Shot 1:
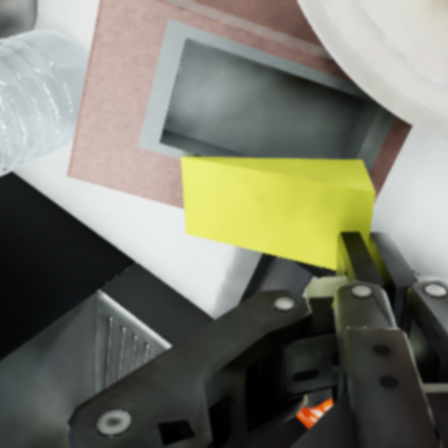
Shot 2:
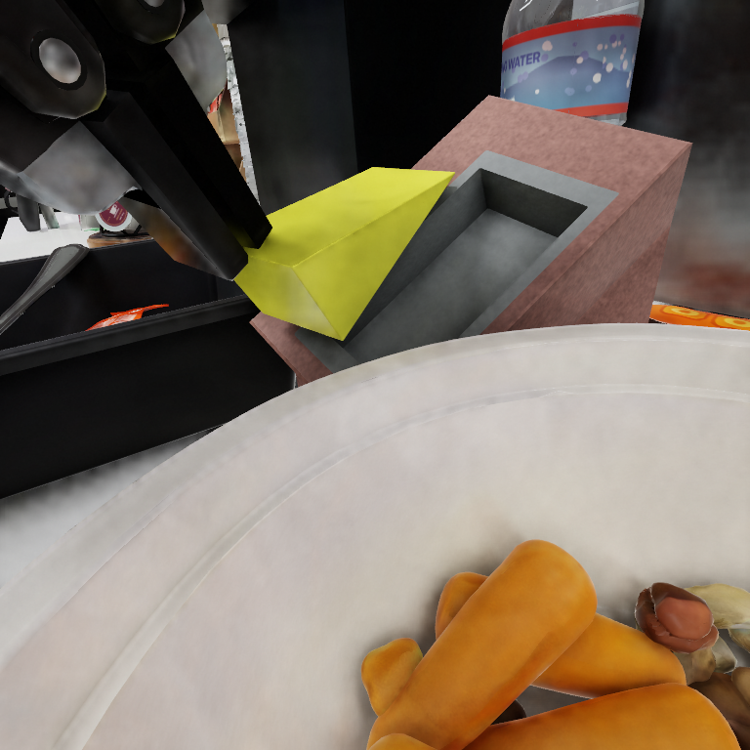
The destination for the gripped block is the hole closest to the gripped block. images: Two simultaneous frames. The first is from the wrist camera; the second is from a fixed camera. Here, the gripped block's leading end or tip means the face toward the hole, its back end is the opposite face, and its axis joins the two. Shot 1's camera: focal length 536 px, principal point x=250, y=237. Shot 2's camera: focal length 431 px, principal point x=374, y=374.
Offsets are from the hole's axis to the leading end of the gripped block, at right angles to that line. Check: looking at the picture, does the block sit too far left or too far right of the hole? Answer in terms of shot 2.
Too far left

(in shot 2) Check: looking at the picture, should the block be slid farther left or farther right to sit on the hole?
Farther right

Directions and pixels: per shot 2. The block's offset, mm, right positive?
-17.3 mm

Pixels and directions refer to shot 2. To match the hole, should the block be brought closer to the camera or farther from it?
Closer

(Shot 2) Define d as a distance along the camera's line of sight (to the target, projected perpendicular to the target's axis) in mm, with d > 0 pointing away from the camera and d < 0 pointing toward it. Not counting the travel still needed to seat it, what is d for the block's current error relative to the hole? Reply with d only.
17.6

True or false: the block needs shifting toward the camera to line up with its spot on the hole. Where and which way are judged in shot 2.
True

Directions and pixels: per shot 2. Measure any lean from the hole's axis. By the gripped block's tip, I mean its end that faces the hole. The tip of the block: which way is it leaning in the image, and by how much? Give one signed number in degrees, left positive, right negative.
2°

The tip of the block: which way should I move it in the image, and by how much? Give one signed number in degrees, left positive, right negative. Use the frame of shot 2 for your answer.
-2°

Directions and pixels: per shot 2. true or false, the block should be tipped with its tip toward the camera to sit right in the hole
false

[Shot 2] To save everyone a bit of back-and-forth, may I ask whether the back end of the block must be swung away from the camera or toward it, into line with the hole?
Toward

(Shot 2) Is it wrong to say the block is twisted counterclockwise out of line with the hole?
No

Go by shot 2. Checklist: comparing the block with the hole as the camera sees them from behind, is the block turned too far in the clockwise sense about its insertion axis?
No

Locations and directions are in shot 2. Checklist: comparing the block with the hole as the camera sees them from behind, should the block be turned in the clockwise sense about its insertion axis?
Yes
